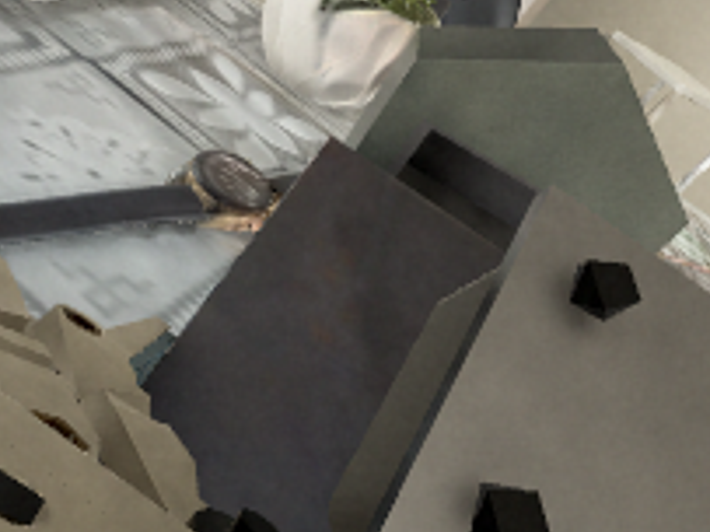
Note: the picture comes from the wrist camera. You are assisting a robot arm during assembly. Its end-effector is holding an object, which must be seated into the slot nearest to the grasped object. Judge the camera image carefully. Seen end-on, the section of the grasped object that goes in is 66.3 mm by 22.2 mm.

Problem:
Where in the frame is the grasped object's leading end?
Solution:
(403, 216)

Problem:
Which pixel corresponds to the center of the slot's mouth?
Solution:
(496, 211)

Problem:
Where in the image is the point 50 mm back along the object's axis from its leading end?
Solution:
(346, 325)

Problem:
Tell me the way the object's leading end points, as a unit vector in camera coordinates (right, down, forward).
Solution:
[0.44, -0.56, 0.70]

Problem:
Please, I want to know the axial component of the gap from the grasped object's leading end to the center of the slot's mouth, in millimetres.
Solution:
27.4 mm

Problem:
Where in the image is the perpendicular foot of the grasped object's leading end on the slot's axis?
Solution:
(502, 253)

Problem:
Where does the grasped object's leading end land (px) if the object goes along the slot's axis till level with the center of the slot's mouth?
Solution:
(407, 178)

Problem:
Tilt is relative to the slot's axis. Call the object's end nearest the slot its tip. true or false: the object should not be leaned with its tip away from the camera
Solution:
false

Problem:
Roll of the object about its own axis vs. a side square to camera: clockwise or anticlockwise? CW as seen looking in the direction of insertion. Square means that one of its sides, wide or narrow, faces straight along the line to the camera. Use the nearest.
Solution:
clockwise

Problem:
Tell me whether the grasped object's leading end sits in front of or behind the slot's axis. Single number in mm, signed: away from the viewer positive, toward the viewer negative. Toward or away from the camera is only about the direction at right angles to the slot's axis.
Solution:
-13.9

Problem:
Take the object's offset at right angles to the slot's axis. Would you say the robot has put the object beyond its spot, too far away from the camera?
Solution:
No

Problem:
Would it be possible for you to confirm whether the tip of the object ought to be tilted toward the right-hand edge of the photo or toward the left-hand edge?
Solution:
It ought to be tilted toward the left-hand edge.

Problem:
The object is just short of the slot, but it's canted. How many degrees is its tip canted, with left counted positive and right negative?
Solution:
-15°
